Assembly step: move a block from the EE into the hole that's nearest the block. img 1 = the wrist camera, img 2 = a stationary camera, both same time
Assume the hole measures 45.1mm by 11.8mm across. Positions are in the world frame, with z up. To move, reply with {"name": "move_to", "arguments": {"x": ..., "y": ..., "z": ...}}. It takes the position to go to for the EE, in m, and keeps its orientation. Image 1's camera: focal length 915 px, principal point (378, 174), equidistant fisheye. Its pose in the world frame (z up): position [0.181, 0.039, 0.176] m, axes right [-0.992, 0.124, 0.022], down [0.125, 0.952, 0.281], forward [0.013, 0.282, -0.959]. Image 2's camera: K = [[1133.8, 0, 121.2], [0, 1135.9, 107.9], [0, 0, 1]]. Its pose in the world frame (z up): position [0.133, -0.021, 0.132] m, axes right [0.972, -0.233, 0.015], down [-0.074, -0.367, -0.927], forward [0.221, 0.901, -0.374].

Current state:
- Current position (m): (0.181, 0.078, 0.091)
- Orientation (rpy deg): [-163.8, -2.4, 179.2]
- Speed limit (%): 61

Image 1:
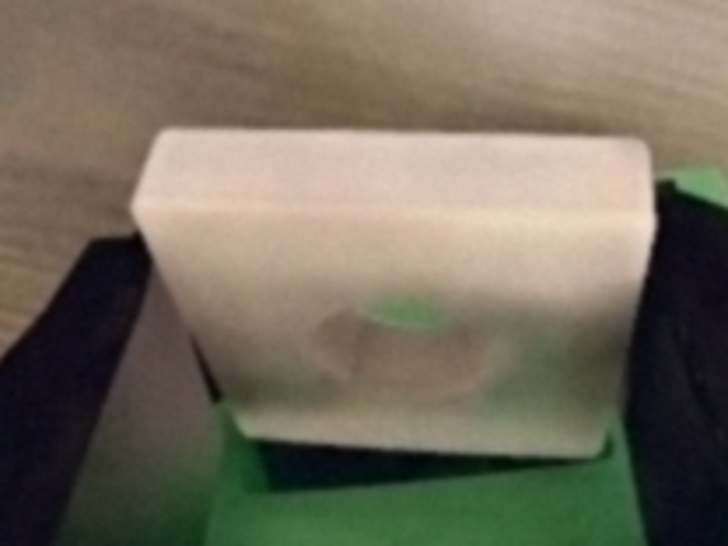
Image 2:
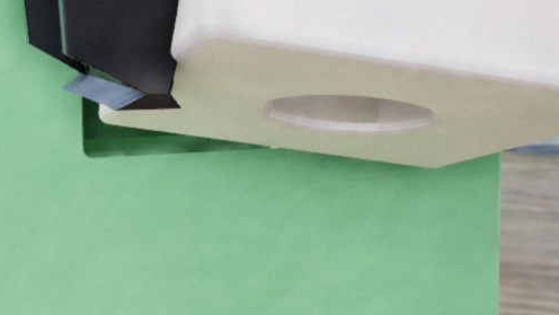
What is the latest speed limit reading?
61%
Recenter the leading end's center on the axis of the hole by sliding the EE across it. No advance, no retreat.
{"name": "move_to", "arguments": {"x": 0.181, "y": 0.078, "z": 0.091}}
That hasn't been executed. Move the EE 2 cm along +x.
{"name": "move_to", "arguments": {"x": 0.201, "y": 0.078, "z": 0.091}}
